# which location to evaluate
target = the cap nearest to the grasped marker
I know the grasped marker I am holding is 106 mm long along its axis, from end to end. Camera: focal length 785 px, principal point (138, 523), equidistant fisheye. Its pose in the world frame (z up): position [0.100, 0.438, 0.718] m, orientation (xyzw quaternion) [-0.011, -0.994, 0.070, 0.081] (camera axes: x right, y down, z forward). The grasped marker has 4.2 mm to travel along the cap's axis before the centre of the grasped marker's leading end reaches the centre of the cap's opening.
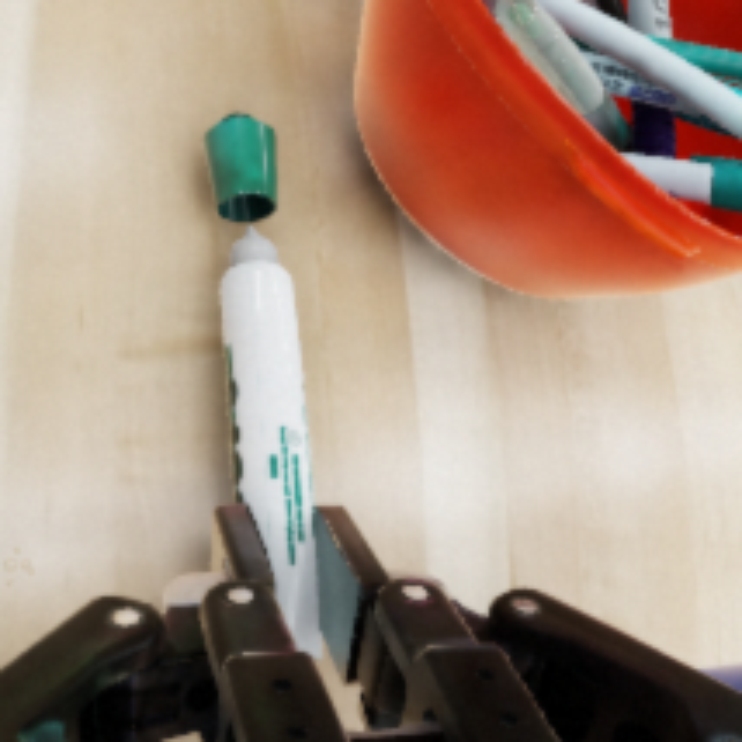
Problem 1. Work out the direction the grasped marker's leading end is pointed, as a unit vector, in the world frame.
[-0.02, -1.00, -0.08]
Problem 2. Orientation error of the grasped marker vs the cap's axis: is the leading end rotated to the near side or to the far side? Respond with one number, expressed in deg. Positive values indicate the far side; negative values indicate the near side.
5
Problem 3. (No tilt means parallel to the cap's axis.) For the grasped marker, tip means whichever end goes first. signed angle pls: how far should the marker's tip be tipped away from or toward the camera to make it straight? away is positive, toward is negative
-5°
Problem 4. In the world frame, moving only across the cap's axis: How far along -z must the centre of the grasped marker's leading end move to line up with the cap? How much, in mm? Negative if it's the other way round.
-1.8
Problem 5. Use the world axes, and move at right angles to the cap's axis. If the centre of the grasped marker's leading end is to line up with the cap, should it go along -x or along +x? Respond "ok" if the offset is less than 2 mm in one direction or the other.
ok
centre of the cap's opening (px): (247, 208)
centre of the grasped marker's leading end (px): (250, 226)
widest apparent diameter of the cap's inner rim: 56 px
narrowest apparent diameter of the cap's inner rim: 27 px
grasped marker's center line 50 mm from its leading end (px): (267, 411)
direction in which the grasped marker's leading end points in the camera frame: [-0.02, -0.98, 0.22]
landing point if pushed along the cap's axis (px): (248, 212)
